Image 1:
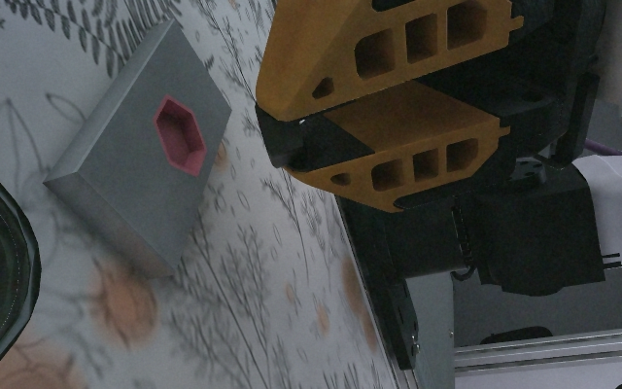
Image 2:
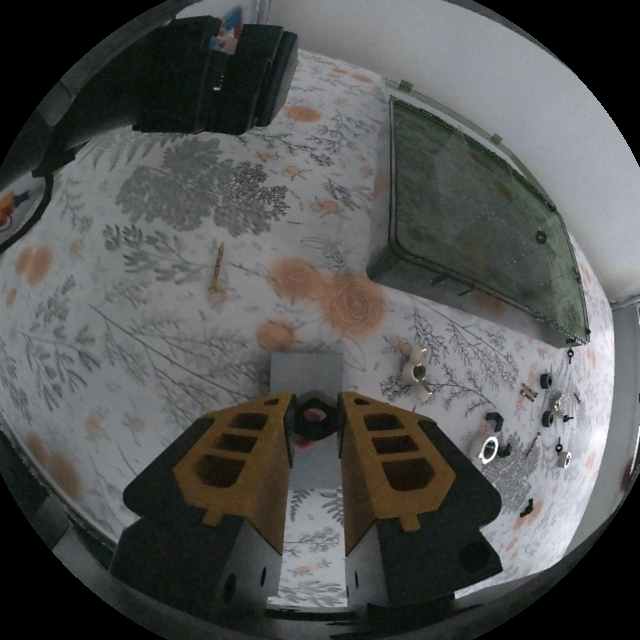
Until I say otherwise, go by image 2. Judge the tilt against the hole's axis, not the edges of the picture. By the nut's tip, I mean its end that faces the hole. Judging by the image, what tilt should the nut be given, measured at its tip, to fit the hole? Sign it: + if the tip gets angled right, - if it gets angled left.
-11.5°
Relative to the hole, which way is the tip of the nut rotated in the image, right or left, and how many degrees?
Right, 11.5 degrees
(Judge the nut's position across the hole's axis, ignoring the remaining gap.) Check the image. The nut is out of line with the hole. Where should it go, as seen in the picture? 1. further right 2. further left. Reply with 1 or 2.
2
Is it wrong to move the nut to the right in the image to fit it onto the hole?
Yes
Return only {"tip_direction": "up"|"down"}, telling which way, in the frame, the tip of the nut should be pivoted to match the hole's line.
{"tip_direction": "down"}
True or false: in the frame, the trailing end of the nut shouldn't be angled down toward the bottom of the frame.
True
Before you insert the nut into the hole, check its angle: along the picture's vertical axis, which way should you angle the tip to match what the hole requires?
Down
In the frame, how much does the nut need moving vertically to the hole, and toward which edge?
15.4 mm, toward the bottom edge
